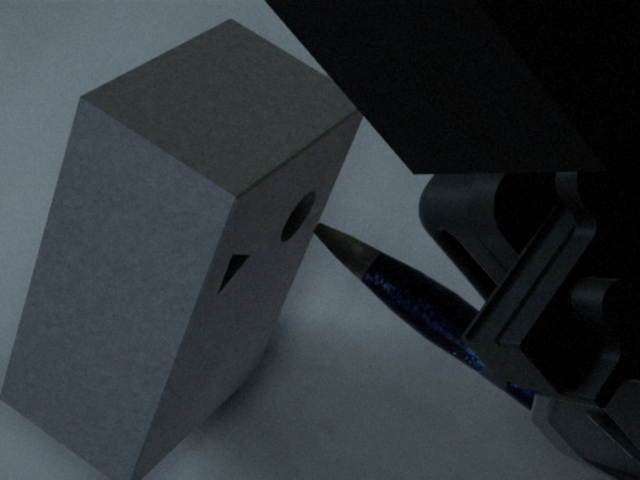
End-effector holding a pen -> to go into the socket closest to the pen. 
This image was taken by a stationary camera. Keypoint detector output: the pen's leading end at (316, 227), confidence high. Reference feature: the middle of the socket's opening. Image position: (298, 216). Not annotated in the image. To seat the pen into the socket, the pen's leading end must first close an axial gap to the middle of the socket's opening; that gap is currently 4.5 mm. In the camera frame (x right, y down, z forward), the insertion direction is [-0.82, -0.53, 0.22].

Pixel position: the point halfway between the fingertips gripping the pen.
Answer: (560, 408)
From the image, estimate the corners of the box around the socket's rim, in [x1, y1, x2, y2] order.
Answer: [280, 190, 315, 242]
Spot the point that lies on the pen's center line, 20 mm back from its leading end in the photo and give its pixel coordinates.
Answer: (393, 282)
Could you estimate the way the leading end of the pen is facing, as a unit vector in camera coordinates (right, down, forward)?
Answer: [-0.81, -0.58, 0.09]
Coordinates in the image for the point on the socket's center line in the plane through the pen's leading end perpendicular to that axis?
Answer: (315, 227)
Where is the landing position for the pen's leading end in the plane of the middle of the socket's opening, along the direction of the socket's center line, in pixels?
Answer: (299, 216)
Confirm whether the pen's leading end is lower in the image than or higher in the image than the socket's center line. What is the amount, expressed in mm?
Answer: 0 mm
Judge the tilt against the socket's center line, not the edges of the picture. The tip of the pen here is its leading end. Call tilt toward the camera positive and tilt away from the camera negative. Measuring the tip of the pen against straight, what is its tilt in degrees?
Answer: +7.6°
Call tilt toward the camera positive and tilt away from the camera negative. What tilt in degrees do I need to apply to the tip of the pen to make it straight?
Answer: -7.6°
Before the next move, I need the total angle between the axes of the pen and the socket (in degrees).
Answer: 8.1
